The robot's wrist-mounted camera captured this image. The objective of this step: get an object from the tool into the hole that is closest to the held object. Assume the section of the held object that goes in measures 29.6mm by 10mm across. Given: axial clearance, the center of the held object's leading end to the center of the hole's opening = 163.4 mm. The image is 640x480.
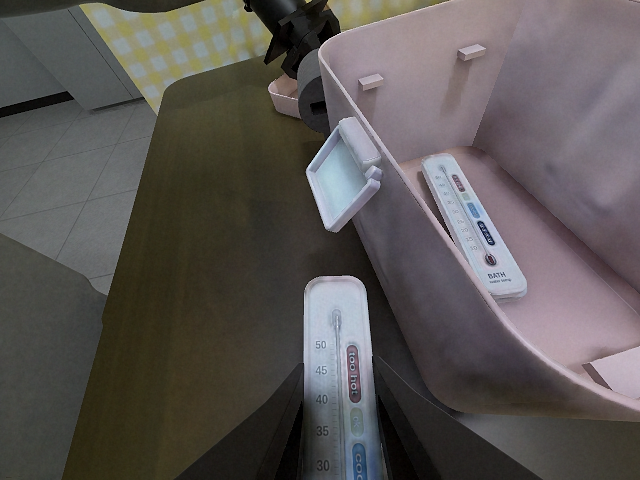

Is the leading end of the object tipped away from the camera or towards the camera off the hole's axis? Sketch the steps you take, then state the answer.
If it were straight, the object would be seen about 64° from end-on
It's seen about 73° from end-on
Its rear end leans 73 - 64 = 9° away from the camera, so its leading end points towards the camera
Final answer: Towards
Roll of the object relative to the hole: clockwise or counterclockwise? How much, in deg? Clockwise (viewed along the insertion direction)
6° clockwise
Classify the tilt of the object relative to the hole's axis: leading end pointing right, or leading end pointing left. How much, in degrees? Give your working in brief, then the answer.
Leading end at (334, 278)
50 mm back along its center line: (339, 394)
If it were straight, that would be at (347, 393)
The difference has a component of 9.3 px left
At about 2.47 px/mm, that's 9.3 / 2.47 = 3.8 mm
Its rear end leans asin(3.8 / 50) = 4° that way, so its leading end points right
Final answer: 4° right
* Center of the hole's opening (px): (328, 106)
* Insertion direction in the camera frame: [-0.07, -0.81, 0.58]
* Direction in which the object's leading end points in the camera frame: [-0.02, -0.91, 0.42]
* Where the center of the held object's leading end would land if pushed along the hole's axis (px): (314, 108)
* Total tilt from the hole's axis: 11°
